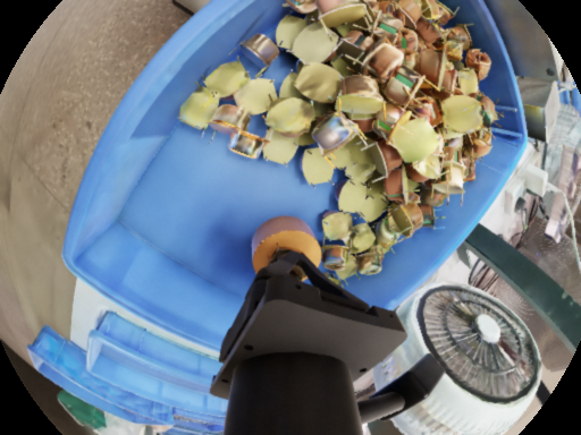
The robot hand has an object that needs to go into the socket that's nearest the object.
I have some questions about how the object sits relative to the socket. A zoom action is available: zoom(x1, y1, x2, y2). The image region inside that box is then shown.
zoom(240, 190, 360, 310)
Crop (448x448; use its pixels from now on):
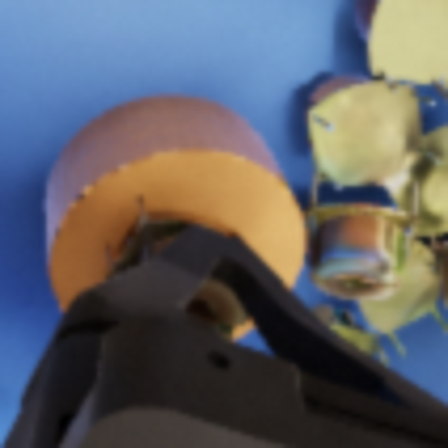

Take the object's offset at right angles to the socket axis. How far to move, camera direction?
9.0 mm away from the camera.

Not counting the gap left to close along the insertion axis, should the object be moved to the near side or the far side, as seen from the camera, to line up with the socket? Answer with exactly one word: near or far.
far
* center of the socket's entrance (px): [180, 264]
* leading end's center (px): [174, 241]
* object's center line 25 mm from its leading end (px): [191, 307]
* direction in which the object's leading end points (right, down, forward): [-0.16, -0.43, 0.89]
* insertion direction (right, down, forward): [-0.17, -0.44, 0.88]
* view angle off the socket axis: 39°
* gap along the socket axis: 2.0 mm
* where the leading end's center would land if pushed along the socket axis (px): [173, 236]
